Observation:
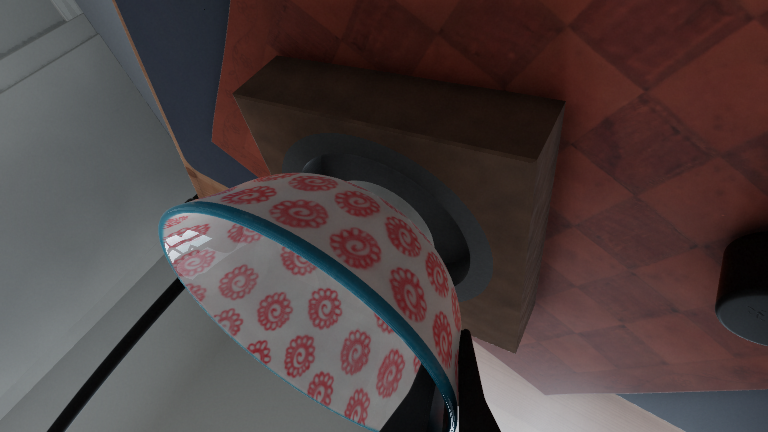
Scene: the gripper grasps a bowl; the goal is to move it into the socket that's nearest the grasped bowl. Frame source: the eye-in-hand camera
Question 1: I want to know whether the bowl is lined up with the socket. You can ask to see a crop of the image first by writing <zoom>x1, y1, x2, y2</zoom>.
<zoom>240, 0, 610, 370</zoom>
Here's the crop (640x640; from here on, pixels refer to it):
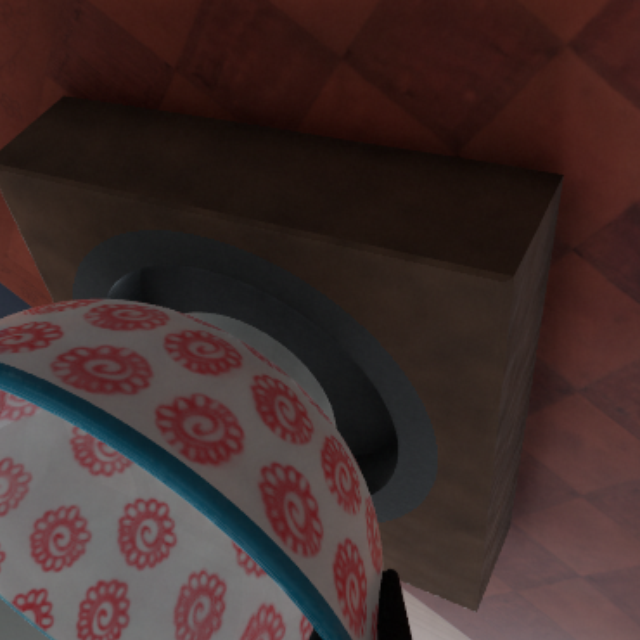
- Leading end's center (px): [243, 392]
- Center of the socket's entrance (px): [241, 396]
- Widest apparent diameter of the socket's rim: 337 px
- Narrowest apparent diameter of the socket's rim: 171 px
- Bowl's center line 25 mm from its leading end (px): [187, 467]
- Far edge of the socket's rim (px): [202, 453]
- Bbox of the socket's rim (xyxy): [104, 265, 398, 502]
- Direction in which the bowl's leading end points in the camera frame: [0.50, -0.65, 0.57]
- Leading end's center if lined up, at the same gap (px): [233, 408]
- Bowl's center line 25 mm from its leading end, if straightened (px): [189, 472]
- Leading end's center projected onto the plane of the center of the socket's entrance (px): [252, 380]
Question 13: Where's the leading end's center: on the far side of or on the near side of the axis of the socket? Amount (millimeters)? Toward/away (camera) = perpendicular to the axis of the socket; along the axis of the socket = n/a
9.1 mm to the near side
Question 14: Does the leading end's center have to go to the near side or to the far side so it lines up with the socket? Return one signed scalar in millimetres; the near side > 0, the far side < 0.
-9.1
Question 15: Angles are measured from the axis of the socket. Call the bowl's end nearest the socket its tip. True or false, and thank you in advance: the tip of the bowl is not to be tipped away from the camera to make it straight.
True
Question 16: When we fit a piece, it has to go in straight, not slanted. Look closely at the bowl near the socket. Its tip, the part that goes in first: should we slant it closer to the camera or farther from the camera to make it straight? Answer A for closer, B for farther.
A
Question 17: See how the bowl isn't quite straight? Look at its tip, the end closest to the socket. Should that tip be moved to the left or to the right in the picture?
Left
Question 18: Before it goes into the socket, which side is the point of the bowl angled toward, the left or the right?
It's angled toward the right.
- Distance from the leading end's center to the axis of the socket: 9.1 mm
